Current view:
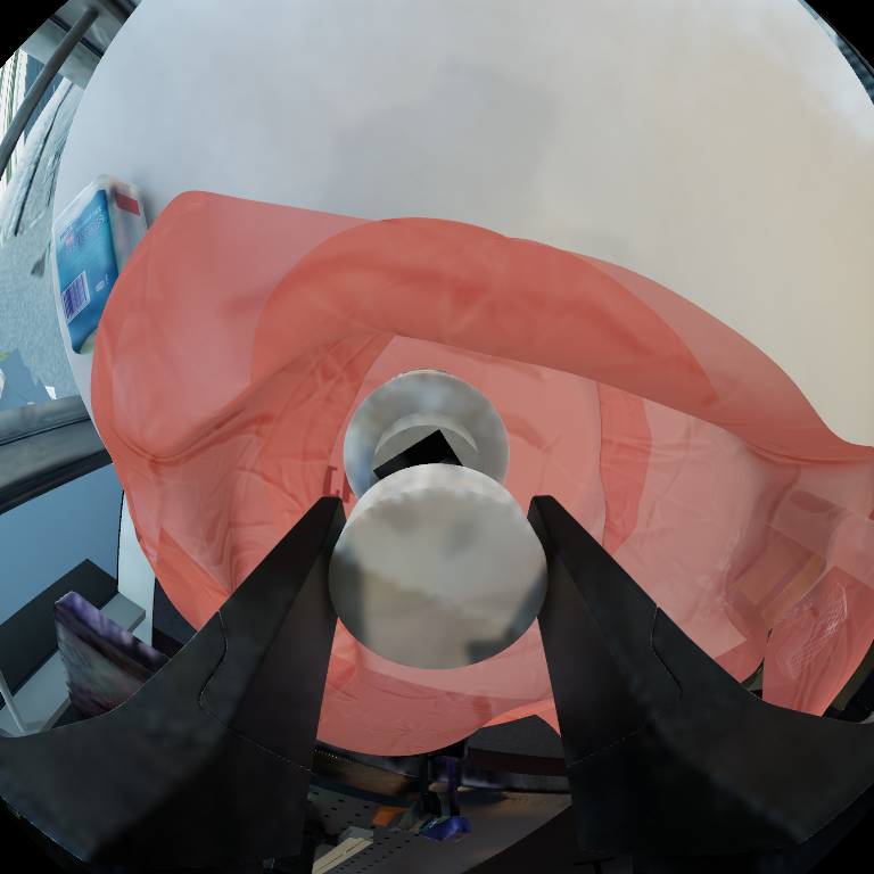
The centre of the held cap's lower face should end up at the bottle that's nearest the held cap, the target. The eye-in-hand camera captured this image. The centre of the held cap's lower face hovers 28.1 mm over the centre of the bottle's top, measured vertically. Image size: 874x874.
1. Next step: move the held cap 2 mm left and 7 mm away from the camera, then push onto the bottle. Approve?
Not yet. That move goes the wrong way. Move the held cap 2 mm left and 7 mm toward the camera. Then guide it straight on.
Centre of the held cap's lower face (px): (437, 554)
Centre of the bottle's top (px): (426, 482)
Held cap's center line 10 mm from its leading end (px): (438, 580)
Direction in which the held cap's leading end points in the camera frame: [-0.02, -0.20, 0.98]
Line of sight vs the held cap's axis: 29 deg
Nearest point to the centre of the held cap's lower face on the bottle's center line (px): (426, 525)
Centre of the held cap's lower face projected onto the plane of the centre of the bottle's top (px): (434, 505)
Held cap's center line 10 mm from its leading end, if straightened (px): (438, 580)
